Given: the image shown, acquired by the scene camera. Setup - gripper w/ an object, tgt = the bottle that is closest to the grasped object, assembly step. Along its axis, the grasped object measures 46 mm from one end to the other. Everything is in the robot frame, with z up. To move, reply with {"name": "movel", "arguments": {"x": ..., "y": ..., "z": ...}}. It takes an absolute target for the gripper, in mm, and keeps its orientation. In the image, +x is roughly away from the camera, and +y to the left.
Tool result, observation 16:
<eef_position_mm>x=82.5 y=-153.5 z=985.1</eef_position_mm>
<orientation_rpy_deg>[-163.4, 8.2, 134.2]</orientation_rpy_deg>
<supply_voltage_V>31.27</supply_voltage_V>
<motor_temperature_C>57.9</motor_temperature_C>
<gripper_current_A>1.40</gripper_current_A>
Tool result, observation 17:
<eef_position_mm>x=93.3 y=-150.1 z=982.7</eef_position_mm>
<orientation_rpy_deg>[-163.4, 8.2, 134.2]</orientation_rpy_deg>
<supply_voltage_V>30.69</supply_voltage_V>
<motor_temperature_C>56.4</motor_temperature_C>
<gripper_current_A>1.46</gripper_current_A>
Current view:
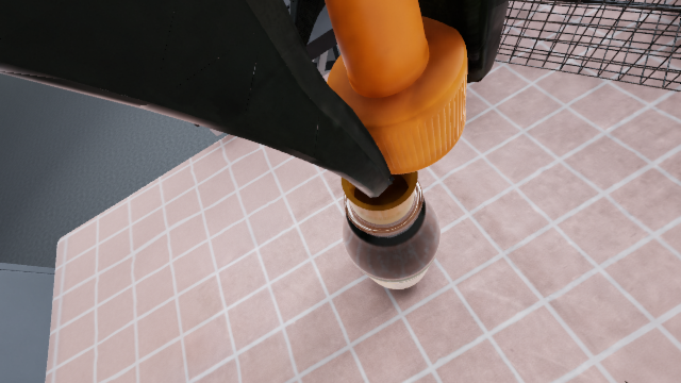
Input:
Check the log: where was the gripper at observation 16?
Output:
x=82.5 y=-153.5 z=985.1
